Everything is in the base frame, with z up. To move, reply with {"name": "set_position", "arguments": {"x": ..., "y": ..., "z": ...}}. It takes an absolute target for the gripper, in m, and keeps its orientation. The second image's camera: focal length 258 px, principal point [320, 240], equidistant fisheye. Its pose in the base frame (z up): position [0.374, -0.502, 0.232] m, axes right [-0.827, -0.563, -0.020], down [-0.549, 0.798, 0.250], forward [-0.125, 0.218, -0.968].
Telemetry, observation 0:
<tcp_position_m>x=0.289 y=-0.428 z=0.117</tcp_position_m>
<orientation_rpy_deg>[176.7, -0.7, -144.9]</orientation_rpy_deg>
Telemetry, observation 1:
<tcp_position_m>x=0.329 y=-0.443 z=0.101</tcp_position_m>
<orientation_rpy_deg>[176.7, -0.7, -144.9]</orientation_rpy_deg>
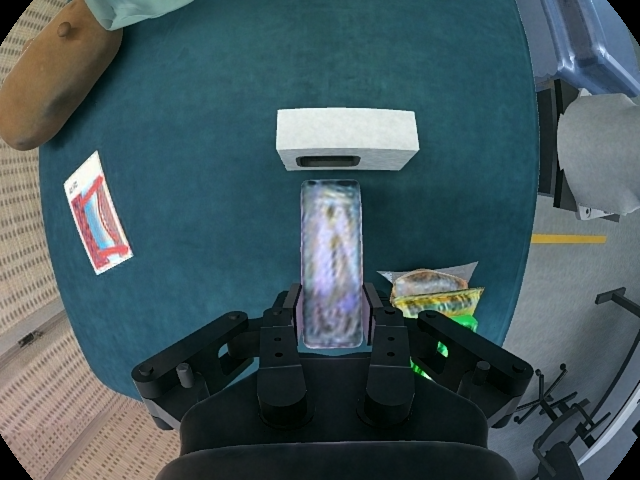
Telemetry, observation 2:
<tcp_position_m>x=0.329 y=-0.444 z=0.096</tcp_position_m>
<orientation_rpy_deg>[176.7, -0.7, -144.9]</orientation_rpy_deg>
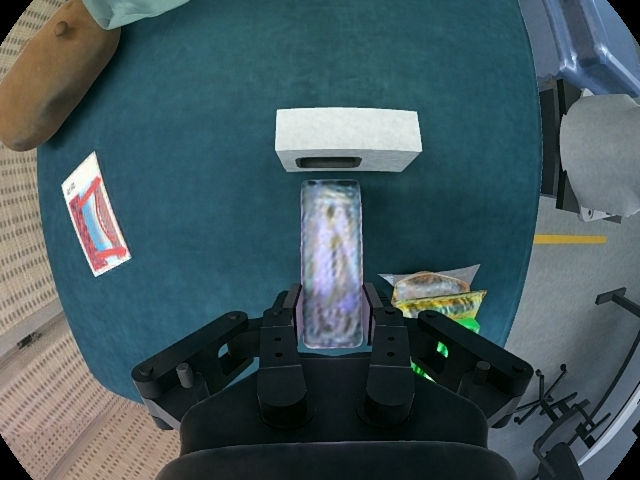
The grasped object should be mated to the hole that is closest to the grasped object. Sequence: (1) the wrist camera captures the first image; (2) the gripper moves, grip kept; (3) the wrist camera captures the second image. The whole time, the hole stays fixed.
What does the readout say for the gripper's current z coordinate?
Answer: 0.096 m

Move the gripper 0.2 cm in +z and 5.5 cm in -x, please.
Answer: {"name": "set_position", "arguments": {"x": 0.274, "y": -0.444, "z": 0.098}}
